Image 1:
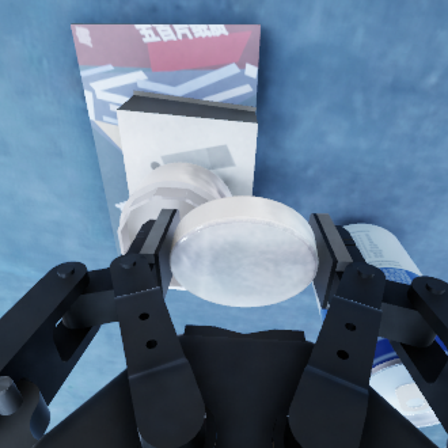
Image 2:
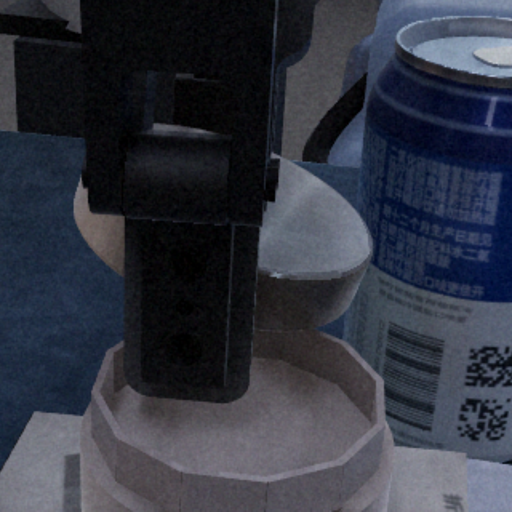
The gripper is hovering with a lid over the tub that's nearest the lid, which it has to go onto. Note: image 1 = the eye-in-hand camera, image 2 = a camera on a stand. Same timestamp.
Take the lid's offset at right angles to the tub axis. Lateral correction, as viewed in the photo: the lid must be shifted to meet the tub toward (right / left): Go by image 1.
Left

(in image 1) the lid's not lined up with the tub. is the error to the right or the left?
to the right

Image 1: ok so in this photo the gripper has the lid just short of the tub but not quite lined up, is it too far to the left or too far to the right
too far to the right

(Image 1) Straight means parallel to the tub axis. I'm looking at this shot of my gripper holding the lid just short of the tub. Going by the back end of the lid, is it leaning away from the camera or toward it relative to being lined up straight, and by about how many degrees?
Away from the camera, 16°

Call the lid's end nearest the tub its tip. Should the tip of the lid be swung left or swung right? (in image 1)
It should be swung right.

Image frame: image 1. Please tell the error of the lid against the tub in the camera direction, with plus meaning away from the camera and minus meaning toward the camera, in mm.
-14.0 mm

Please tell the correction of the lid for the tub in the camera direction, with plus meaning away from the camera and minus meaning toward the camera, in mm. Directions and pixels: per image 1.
+14.0 mm
